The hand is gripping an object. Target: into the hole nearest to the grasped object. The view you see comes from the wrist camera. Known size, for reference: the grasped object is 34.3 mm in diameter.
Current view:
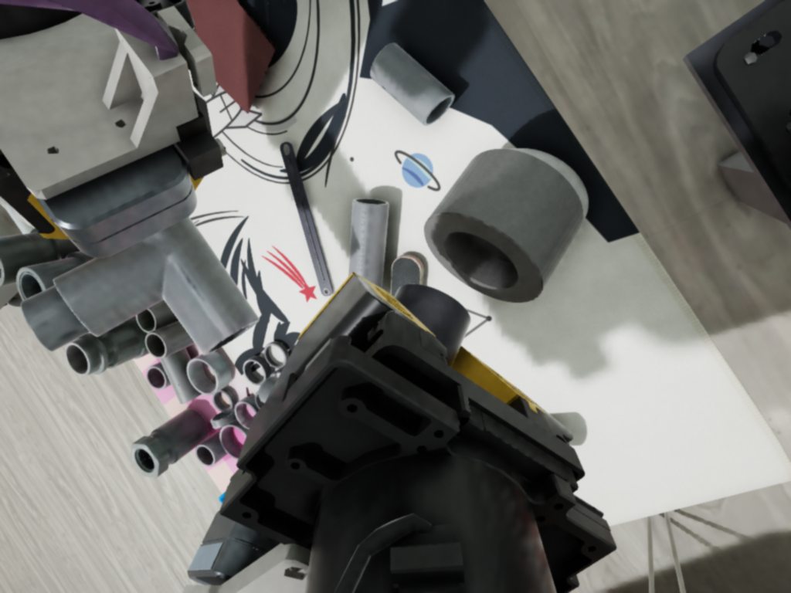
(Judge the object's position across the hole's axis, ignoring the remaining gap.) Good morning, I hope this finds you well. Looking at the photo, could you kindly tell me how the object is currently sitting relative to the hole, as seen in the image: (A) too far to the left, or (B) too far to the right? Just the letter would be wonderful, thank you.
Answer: A
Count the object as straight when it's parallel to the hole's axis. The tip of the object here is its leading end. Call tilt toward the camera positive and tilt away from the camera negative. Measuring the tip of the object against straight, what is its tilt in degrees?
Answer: -5°
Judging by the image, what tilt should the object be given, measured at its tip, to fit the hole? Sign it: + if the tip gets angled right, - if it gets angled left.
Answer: 8°
